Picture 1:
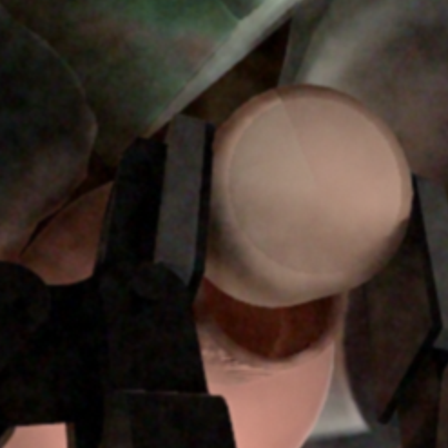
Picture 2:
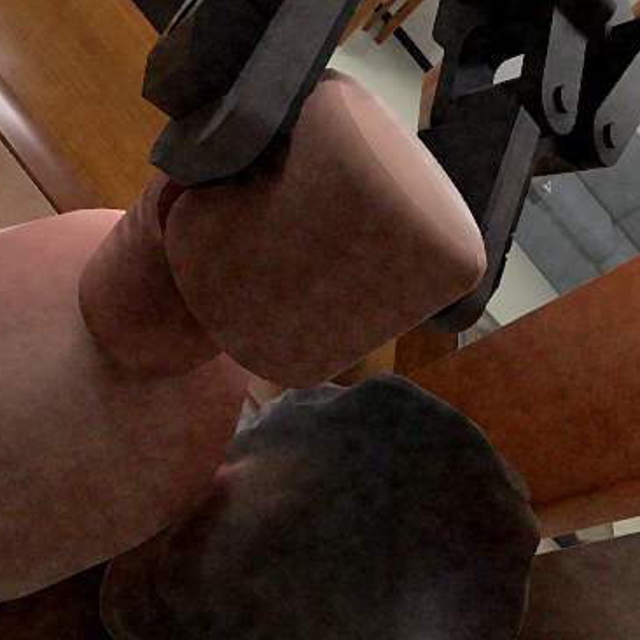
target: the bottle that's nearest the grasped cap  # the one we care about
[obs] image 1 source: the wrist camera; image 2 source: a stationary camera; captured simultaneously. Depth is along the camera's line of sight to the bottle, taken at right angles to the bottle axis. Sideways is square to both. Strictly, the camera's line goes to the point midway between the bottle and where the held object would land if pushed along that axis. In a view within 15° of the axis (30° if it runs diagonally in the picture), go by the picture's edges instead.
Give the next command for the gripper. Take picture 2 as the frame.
Swing the grasped cap's back end 9.8 deg closer to the camera, pivoting on its leading end. Move the grasped cap 8.9 mm up in the image and 8.1 mm farther from the camera. Then slide it straight on.
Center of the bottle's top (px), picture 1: (271, 284)
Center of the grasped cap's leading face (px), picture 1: (271, 210)
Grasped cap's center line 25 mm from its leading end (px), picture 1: (311, 187)
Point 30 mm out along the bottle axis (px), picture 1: (343, 246)
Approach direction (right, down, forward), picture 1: [-0.31, 0.34, 0.89]
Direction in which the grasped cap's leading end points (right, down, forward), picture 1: [-0.18, 0.24, 0.95]
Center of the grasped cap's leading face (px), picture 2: (265, 279)
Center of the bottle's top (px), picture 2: (232, 231)
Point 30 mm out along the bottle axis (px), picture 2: (355, 112)
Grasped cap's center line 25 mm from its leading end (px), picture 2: (398, 175)
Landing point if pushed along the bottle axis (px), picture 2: (244, 297)
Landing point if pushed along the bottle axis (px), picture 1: (260, 218)
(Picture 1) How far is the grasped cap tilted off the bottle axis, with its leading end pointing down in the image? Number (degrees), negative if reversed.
-1.3
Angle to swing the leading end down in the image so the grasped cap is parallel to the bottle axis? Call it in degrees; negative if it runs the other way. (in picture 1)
1.3
